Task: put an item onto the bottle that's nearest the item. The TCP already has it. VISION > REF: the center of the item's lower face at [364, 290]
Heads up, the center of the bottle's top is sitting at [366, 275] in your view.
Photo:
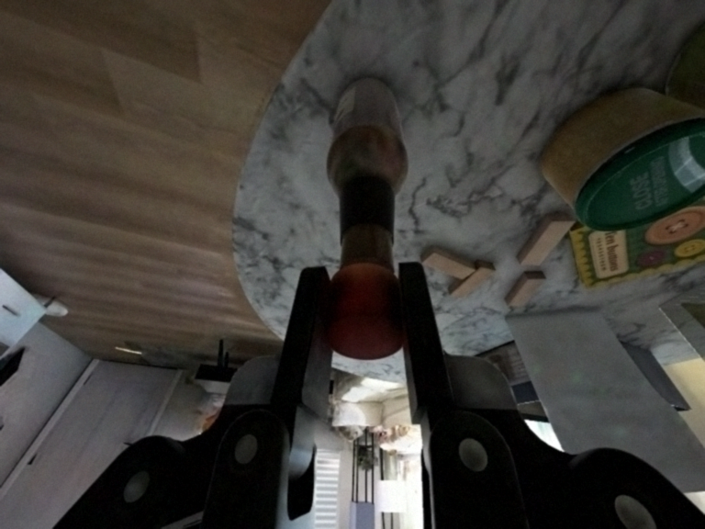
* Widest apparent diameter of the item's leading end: 72 px
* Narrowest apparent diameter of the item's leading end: 50 px
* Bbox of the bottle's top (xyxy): [338, 256, 394, 290]
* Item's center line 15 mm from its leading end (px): [363, 326]
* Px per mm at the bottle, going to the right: 2.6
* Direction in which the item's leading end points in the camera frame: [0.07, -0.65, 0.76]
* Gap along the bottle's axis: 9.1 mm
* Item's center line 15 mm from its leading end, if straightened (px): [364, 330]
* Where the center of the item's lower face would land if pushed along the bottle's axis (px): [364, 269]
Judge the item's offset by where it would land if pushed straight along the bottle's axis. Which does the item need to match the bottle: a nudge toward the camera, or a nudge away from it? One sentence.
It needs a nudge away from the camera.
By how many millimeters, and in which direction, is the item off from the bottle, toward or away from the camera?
3.1 mm toward the camera
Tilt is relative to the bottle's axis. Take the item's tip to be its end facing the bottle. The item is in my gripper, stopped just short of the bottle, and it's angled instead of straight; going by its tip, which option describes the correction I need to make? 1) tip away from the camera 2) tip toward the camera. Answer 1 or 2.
2
